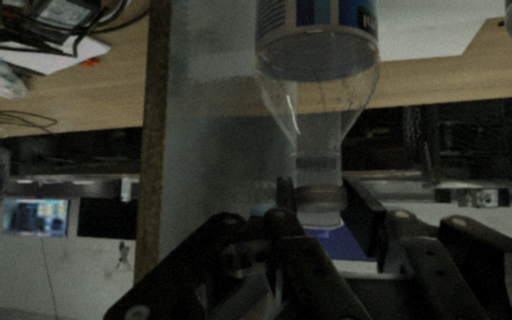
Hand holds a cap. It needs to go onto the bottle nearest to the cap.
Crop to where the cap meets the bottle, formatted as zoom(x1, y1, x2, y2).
zoom(270, 160, 370, 260)
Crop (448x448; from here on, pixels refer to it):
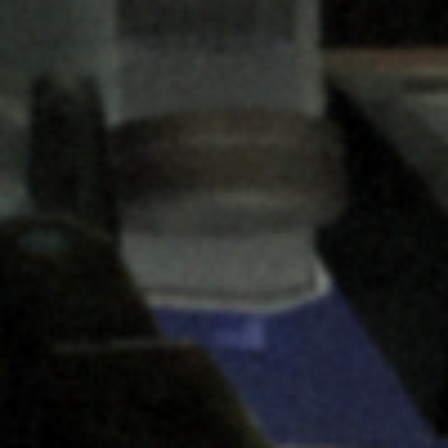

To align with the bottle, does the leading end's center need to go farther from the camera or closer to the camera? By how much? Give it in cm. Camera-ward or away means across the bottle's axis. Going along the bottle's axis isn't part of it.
Can't tell exactly from this view: somewhere between 0.90 cm closer and 1.40 cm farther. I'd look again from closer, or from another side.

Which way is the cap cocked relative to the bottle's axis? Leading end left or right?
Left

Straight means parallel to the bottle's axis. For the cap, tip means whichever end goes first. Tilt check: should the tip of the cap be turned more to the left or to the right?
right

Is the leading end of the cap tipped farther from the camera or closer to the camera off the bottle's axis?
Farther

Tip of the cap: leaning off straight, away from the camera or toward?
Away
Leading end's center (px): (217, 134)
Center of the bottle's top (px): (202, 45)
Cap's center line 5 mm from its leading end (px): (220, 180)
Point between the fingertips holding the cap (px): (205, 153)
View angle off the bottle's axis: 84 deg
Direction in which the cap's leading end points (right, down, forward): [-0.01, -0.96, 0.29]
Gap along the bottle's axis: 1.08 cm
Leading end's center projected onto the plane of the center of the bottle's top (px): (217, 36)
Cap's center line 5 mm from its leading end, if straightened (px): (217, 181)
